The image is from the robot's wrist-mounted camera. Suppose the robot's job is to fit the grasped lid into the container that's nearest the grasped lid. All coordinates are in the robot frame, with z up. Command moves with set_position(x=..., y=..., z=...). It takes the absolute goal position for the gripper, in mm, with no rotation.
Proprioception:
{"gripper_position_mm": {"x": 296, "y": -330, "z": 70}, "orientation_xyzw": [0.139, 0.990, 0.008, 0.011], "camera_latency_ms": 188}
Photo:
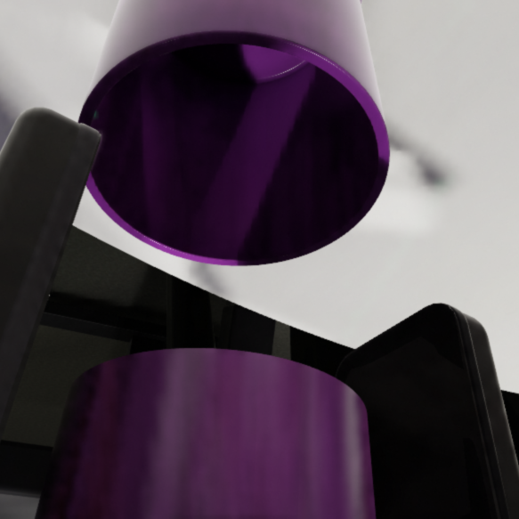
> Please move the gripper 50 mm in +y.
set_position(x=296, y=-280, z=70)

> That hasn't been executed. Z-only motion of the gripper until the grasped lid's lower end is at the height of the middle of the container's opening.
set_position(x=296, y=-330, z=35)
